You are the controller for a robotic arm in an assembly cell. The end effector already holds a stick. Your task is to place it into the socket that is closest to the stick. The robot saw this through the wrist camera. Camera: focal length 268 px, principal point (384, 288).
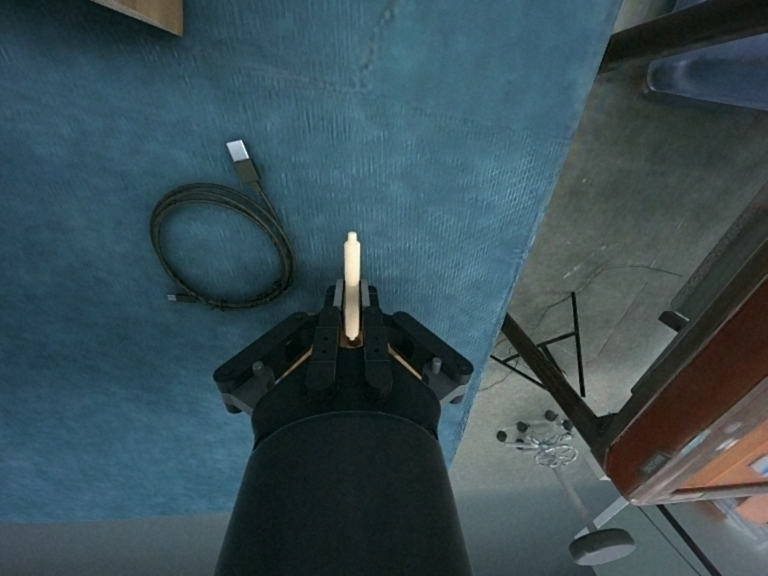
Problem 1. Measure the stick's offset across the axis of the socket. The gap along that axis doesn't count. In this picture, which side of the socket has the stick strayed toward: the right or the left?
It has strayed toward the left.

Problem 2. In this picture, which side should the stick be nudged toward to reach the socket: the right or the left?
It should be nudged toward the right.

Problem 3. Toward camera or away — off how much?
2.4 mm away from the camera.

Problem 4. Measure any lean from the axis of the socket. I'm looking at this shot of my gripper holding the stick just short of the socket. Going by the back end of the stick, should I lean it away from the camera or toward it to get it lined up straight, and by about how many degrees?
Away from the camera, 2.3°

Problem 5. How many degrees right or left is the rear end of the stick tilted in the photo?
1.7° left.

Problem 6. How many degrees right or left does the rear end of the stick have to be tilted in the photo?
1.7° right.
